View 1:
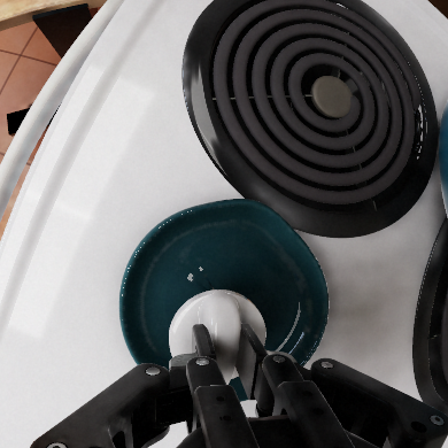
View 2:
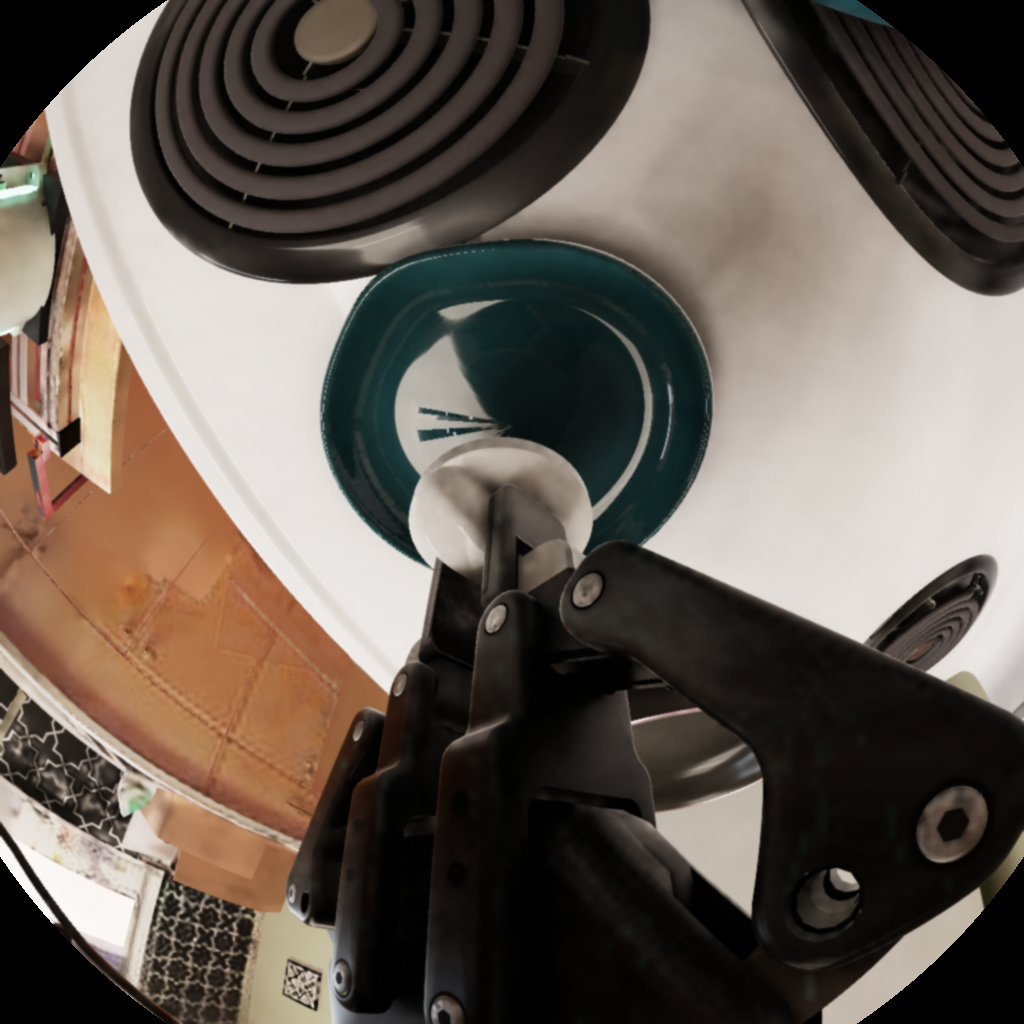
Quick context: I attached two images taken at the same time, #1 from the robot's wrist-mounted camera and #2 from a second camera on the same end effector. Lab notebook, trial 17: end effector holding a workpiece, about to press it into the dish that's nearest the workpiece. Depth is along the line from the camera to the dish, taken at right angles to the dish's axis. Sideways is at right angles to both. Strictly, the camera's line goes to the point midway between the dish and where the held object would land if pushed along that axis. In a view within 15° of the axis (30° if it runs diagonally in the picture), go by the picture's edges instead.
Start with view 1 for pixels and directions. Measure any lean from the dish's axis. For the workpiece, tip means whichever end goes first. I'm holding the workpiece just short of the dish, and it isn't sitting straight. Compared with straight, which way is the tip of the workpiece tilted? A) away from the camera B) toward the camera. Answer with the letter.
B
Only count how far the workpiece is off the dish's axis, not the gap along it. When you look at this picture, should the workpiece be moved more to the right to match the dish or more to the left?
right
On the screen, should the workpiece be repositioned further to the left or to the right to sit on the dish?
It should be repositioned further to the right.
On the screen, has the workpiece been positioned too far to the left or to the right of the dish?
It has been positioned too far to the left.
